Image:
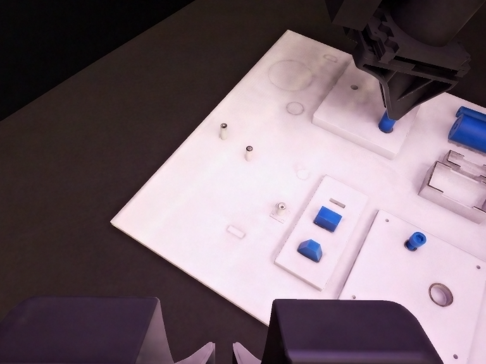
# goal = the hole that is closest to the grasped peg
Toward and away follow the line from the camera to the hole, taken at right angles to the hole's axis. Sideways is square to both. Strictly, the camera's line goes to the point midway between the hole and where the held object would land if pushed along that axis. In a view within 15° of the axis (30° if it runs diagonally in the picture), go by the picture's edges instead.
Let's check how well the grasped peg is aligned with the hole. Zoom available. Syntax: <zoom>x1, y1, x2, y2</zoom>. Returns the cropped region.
<zoom>340, 90, 440, 190</zoom>
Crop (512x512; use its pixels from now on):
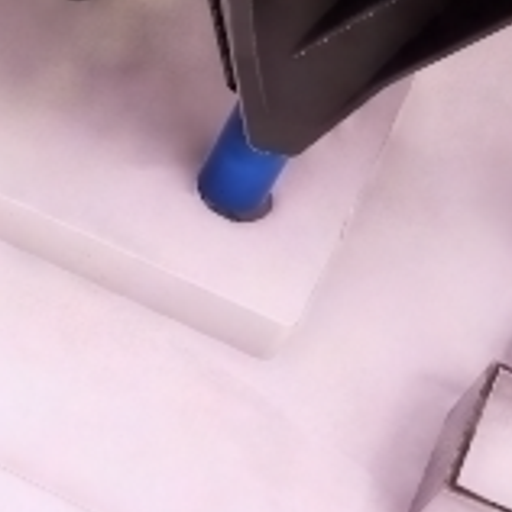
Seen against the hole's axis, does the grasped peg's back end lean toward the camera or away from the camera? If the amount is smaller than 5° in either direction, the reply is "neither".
neither
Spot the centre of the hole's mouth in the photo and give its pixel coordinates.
[235, 193]
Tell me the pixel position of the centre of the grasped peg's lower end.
[231, 186]
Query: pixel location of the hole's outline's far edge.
[248, 171]
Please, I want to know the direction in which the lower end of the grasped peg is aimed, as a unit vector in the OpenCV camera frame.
[-0.04, 0.54, 0.84]
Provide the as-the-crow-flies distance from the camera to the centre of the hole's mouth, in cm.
45.4 cm
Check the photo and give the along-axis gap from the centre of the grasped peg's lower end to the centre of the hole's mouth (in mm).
1.8
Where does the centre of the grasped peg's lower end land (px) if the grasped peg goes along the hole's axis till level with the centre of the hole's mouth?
[228, 192]
